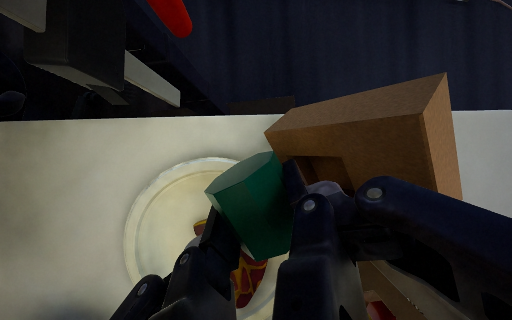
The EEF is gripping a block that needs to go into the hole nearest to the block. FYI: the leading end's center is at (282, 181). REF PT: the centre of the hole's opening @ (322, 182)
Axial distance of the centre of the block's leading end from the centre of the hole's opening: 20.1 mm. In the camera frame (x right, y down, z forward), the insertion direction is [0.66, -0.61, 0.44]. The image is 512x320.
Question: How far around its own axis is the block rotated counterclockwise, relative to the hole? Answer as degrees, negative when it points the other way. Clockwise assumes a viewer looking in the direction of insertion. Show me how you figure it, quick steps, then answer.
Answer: Across its leading end, its midline runs from (265, 151) to (297, 209)
Matched to the hole, that would run from (268, 151) to (294, 208)
So it's rolled about 8° counterclockwise
Answer: 8
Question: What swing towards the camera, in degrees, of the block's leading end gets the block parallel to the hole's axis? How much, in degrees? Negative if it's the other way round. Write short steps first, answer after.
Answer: Leading end at (282, 181)
30 mm back along its center line: (241, 215)
If it were straight, that would be at (246, 220)
The difference has a component of 0.3 px closer to the camera
At about 0.5 px/mm, that's 0.3 / 0.5 = 0.6 mm
Its rear end leans asin(0.6 / 30) = 1° that way, so its leading end points farther from the camera
Answer: 1
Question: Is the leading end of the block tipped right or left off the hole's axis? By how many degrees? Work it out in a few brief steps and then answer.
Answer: Leading end at (282, 181)
30 mm back along its center line: (241, 215)
If it were straight, that would be at (246, 220)
The difference has a component of 6.7 px left
At about 2.0 px/mm, that's 6.7 / 2.0 = 3.4 mm
Its rear end leans asin(3.4 / 30) = 7° that way, so its leading end points right
Answer: Right, 7°
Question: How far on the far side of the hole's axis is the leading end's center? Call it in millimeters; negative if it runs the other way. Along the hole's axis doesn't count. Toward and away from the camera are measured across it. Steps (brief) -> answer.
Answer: Leading end at (282, 181), hole at (322, 182)
Gap along the axis ≈ 20.1 mm
Pushed straight in, it lands at (301, 160)
Its miss has a component of 5.1 px closer to the camera
Scale that way ≈ 0.93 px/mm
Offset = 5.1 / 0.93 = 5.5 mm
Answer: -5.5
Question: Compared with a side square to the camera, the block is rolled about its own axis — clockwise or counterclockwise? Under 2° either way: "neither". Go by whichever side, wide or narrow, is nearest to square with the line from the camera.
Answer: Clockwise
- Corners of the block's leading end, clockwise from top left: (257, 152), (275, 150), (308, 212), (287, 207)
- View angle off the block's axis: 62°
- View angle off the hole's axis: 56°
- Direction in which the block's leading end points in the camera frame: [0.73, -0.53, 0.43]
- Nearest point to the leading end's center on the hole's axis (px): (304, 206)
